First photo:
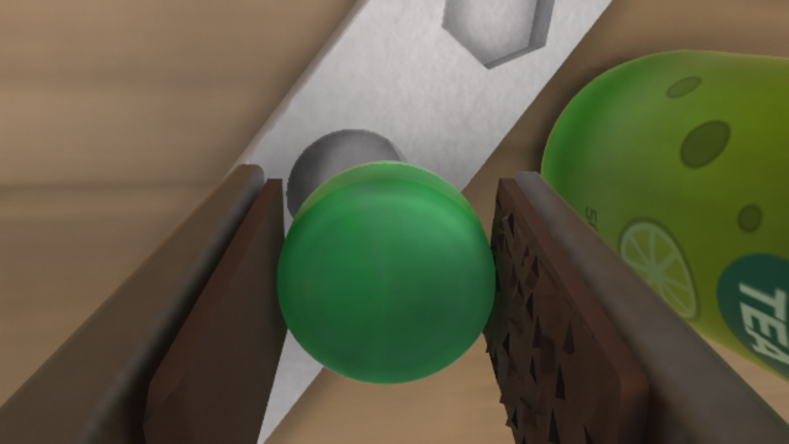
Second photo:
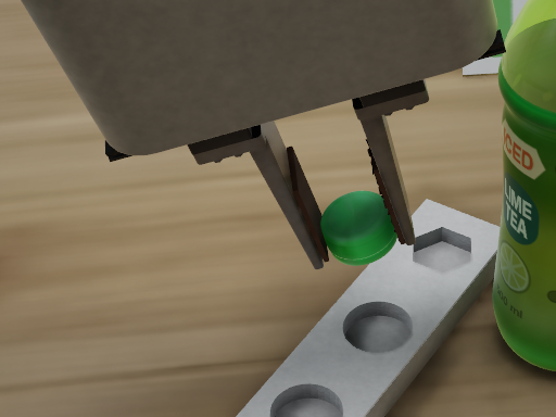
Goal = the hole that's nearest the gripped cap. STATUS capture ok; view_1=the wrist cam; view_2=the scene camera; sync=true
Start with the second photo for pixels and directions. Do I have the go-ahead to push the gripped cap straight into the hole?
Not yet. Tilt the gripped cap's back end 14 degrees to the right, pivoting on its leading end. Shift the gripped cap 4.2 mm to the right and 2.2 mm toward the viewer. Then push it straight in.
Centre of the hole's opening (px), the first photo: (352, 194)
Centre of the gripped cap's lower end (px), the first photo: (386, 253)
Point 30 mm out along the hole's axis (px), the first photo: (381, 230)
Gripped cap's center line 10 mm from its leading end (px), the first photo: (386, 276)
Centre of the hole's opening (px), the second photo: (377, 326)
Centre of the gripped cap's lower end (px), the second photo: (363, 239)
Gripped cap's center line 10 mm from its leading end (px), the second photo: (357, 223)
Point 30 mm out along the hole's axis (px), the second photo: (375, 278)
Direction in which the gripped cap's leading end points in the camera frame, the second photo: [0.31, 0.69, 0.66]
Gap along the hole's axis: 50.7 mm
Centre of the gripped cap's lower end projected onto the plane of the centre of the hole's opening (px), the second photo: (368, 323)
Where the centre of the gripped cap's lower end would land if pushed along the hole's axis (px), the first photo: (335, 184)
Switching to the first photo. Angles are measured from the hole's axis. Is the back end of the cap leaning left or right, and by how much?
Left, 14°
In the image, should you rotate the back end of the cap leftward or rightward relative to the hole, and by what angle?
Rightward, 14°
